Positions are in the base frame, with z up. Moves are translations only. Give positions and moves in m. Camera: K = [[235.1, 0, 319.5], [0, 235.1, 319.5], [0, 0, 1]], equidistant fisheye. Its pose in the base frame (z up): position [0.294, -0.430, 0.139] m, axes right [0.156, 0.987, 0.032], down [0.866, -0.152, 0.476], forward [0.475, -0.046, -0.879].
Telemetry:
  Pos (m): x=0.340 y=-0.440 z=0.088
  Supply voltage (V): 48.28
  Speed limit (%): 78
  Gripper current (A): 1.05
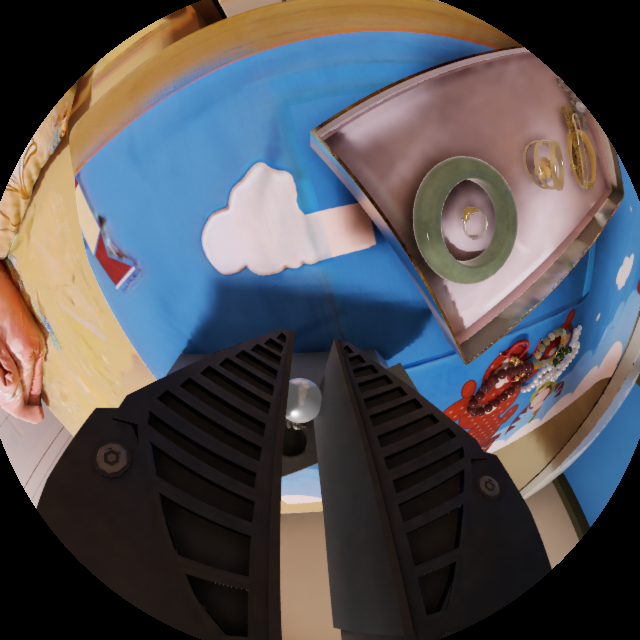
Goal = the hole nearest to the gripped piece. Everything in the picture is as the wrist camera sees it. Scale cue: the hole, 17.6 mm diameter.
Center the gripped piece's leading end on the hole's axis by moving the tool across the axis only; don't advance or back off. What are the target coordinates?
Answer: x=0.340 y=-0.440 z=0.088

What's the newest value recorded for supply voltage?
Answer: 48.28 V
